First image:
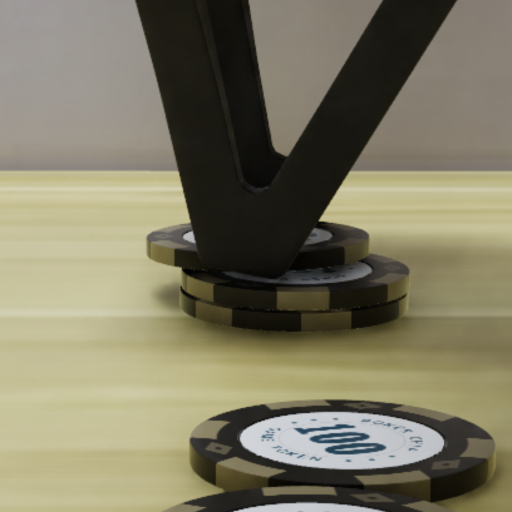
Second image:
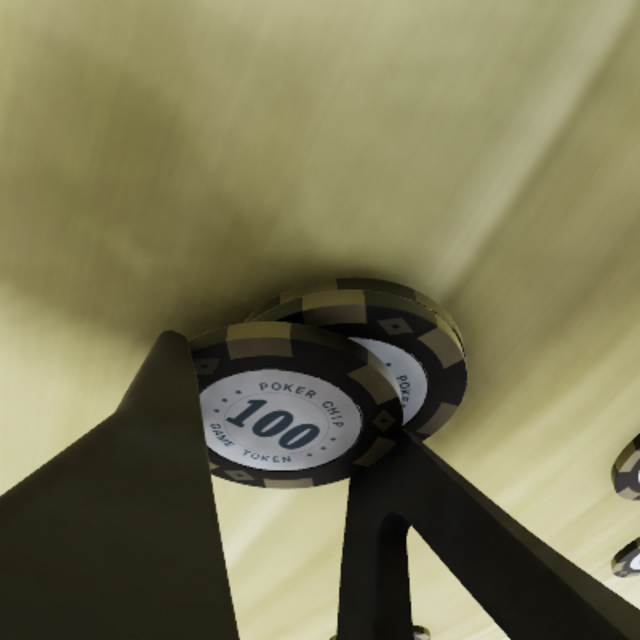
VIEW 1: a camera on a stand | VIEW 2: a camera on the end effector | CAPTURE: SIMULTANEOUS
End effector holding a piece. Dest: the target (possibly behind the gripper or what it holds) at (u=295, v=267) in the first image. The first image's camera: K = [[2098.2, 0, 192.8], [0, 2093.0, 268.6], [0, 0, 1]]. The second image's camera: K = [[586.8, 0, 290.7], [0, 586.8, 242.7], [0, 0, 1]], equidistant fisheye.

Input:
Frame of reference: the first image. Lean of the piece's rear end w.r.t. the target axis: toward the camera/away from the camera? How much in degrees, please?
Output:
Away, 1 degree

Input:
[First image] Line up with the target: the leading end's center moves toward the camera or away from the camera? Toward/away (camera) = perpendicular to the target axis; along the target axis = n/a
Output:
Toward

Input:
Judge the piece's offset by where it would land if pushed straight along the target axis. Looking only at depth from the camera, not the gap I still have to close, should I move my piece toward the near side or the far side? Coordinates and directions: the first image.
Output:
Toward the near side.

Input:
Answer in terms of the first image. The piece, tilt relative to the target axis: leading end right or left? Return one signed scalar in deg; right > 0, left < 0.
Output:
+1

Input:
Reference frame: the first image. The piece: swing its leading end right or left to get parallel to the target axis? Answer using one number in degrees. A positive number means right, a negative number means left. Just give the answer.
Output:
-1

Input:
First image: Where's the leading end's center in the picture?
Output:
[257, 253]

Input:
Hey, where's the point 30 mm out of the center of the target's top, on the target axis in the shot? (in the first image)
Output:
[297, 98]

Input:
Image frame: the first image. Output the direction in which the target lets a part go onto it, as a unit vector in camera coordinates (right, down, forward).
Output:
[0.00, 0.98, 0.20]

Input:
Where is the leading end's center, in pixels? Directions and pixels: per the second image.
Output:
[277, 410]

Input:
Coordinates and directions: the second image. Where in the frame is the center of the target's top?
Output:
[344, 397]

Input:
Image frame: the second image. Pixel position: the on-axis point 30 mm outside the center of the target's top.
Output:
[356, 570]

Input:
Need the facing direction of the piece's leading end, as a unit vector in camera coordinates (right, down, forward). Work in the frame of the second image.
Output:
[0.04, -0.58, 0.81]

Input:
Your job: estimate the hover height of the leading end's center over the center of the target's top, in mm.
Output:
0.8 mm

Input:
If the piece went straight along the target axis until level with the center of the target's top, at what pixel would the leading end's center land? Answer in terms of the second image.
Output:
[277, 406]

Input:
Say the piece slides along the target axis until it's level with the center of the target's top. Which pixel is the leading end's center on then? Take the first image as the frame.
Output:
[257, 257]
